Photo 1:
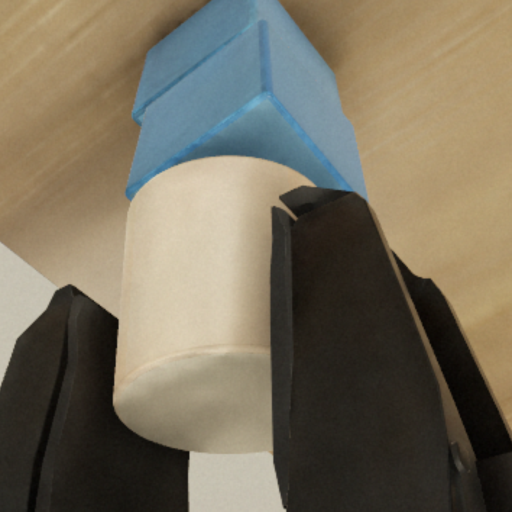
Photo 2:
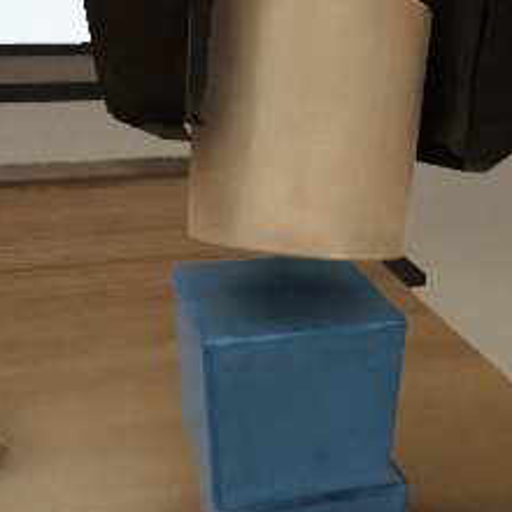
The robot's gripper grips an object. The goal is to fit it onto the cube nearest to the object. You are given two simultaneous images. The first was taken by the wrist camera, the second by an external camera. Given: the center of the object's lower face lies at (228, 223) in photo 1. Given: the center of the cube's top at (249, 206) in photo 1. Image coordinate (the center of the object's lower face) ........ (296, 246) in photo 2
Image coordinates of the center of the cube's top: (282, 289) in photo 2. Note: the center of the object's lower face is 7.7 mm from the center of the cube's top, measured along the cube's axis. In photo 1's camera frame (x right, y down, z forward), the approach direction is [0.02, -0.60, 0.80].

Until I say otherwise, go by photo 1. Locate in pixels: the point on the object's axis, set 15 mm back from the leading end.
(230, 311)
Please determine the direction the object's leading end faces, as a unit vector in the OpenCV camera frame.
[-0.03, -0.78, 0.63]
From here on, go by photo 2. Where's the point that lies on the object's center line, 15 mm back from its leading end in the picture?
(305, 127)
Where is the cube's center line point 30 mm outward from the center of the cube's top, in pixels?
(286, 60)
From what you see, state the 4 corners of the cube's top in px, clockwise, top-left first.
(168, 263), (343, 249), (413, 320), (202, 342)
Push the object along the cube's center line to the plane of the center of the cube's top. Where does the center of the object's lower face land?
(294, 299)
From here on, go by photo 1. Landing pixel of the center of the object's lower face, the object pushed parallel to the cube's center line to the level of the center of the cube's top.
(230, 192)
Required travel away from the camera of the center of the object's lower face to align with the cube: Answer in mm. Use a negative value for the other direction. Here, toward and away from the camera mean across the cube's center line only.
2.4
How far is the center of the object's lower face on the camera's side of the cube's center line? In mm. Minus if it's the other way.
2.4
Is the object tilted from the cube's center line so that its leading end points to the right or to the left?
left
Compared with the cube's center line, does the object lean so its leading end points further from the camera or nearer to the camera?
nearer
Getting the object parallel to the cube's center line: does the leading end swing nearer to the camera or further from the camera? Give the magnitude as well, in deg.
14 degrees further
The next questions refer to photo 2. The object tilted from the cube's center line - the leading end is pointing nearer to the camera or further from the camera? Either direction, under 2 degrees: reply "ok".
nearer
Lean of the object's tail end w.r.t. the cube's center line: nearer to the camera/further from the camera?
further
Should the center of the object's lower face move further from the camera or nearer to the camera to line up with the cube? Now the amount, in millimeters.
3.4 mm further
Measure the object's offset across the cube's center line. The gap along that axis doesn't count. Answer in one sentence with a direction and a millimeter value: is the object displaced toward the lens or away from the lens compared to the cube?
It is displaced 3.4 mm toward the lens.
